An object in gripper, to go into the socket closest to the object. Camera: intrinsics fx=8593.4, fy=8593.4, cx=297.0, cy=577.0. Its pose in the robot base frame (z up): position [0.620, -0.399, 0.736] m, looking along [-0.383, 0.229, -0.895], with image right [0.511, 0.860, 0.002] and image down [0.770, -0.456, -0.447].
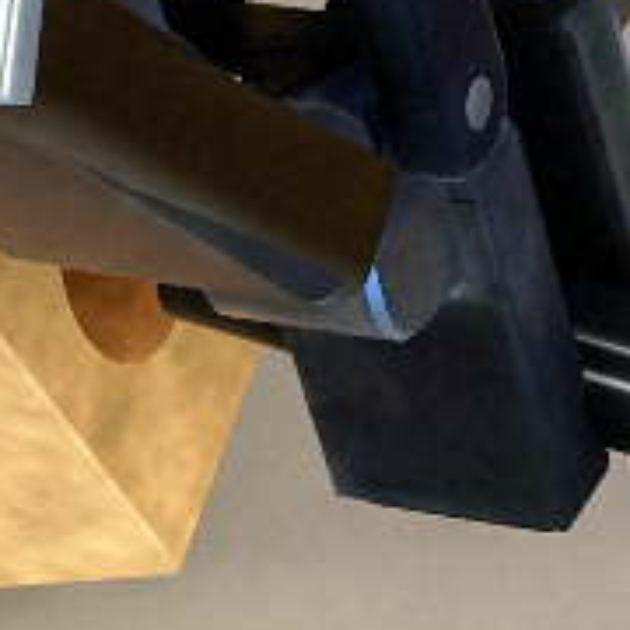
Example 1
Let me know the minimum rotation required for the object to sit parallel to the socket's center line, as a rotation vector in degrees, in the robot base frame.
[7, -16, 11]
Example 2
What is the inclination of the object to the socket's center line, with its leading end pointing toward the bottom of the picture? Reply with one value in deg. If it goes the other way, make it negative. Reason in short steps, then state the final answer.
Leading end at (191, 245)
30 mm back along its center line: (527, 343)
If it were straight, that would be at (516, 213)
The difference has a component of 130.7 px toward the bottom of the picture
At about 12.93 px/mm, that's 130.7 / 12.93 = 10.1 mm
Its rear end leans asin(10.1 / 30) = 20° that way, so its leading end points toward the top of the picture
Final answer: -20
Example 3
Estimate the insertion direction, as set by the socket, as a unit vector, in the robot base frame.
[-0.59, -0.63, -0.51]
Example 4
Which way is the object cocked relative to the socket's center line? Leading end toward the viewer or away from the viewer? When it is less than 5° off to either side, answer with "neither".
Toward
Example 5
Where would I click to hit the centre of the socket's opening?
(121, 252)
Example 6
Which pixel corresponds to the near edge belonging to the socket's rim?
(59, 258)
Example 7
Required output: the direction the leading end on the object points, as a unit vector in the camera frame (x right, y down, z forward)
[-0.88, -0.27, 0.40]
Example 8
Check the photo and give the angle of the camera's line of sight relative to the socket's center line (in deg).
57°
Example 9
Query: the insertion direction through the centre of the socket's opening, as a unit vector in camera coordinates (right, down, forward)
[-0.84, 0.06, 0.54]
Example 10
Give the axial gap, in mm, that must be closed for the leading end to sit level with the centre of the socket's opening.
6.5 mm
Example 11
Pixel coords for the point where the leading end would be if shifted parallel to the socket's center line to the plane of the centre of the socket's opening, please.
(122, 252)
